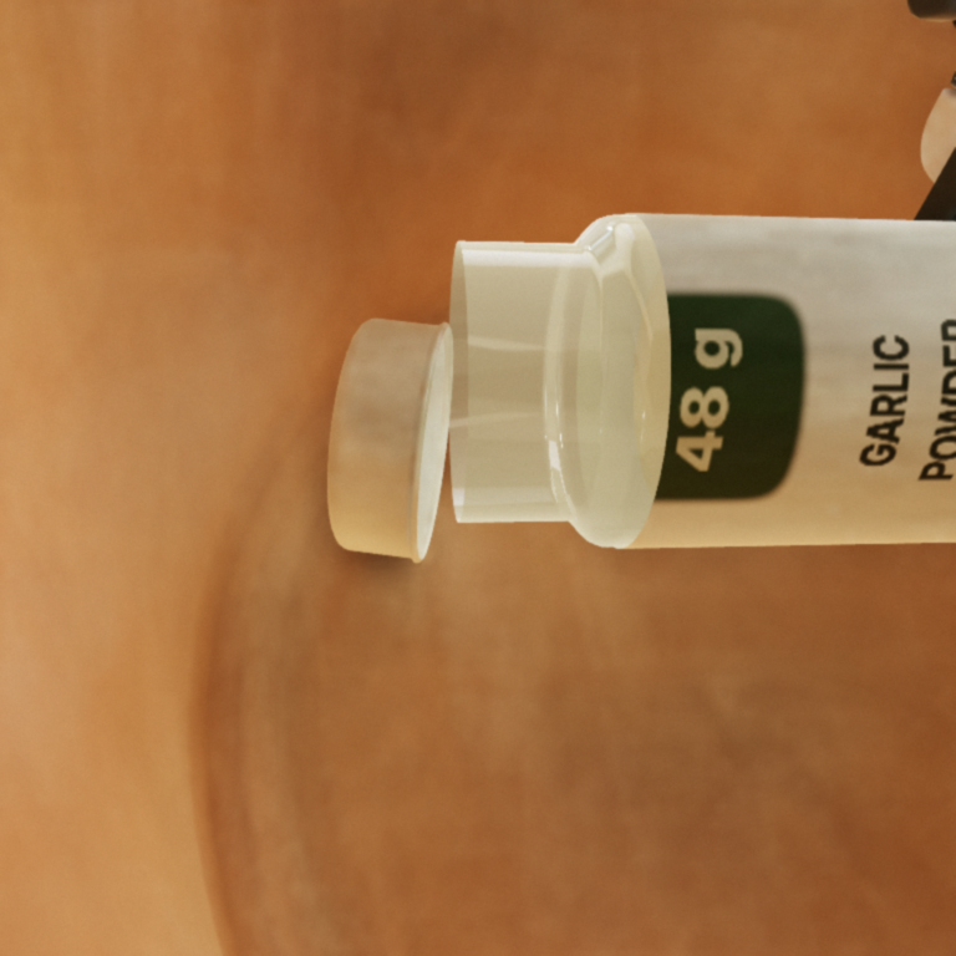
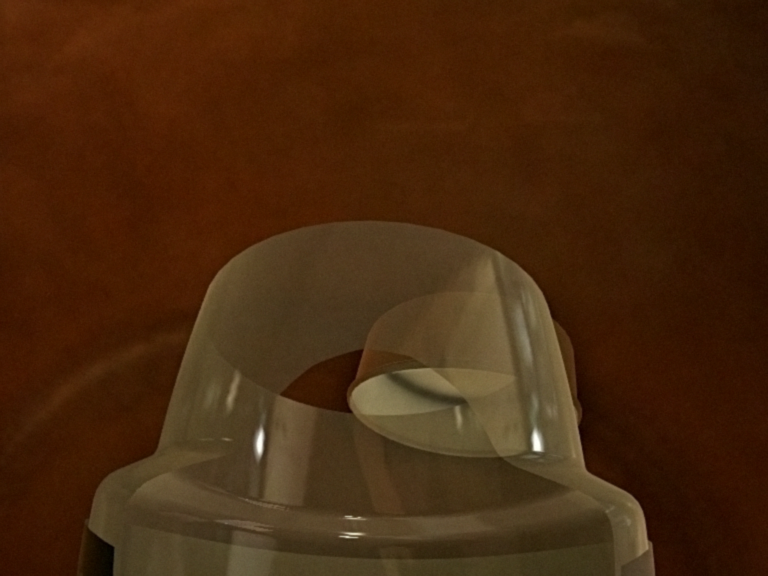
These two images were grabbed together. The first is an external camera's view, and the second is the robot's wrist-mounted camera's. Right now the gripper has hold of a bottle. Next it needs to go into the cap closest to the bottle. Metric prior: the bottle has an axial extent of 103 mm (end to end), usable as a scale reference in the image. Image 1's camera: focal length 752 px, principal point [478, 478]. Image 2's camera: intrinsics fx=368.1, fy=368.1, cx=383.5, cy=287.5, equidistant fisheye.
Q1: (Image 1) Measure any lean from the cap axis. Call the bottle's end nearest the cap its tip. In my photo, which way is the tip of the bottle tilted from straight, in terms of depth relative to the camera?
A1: Toward the camera

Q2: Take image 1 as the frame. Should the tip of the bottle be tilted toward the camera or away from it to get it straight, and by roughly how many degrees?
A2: Away from the camera, 8°

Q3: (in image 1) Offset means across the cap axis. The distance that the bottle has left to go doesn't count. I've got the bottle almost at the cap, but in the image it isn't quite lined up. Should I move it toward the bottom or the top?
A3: bottom

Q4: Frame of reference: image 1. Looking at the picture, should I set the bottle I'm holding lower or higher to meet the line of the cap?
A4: lower

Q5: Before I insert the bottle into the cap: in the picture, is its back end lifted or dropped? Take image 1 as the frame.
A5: Lifted

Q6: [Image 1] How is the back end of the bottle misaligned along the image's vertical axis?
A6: Tilted up

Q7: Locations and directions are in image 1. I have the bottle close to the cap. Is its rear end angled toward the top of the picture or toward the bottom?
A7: Top

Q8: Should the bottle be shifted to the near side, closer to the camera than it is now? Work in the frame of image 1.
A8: No

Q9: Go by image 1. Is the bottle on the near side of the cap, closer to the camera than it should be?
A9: Yes

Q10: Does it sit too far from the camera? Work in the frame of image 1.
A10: No.
